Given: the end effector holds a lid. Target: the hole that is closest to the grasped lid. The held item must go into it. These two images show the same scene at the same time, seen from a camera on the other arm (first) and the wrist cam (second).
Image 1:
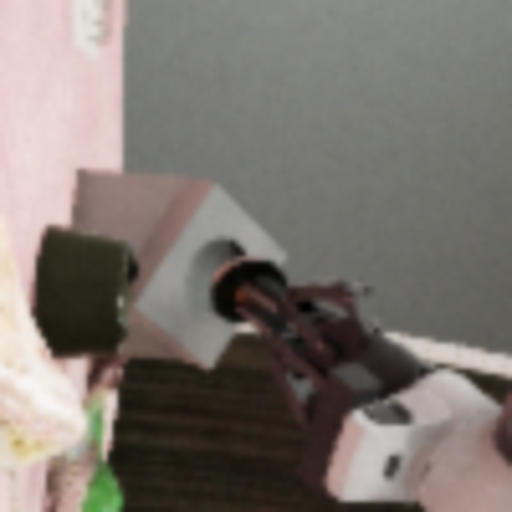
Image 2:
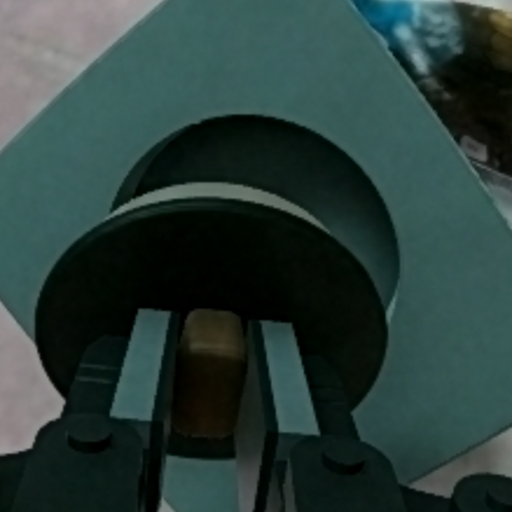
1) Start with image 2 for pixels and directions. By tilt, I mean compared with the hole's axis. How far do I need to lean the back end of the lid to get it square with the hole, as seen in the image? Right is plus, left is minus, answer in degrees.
-10.8°
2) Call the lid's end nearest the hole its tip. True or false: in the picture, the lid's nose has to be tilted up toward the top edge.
False
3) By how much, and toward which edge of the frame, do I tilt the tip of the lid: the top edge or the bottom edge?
23.0° toward the bottom edge
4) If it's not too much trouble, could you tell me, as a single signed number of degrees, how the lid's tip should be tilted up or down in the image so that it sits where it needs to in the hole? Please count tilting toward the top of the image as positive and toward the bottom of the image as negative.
-23.0°
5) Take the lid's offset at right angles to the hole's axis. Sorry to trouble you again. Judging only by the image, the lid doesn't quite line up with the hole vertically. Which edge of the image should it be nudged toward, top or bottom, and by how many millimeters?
Bottom, 1.1 mm
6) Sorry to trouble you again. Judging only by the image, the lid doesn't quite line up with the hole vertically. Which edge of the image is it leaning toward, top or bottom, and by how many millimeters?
Top, 1.1 mm
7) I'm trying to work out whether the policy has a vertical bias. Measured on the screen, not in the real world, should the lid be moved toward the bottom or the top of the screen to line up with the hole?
Bottom
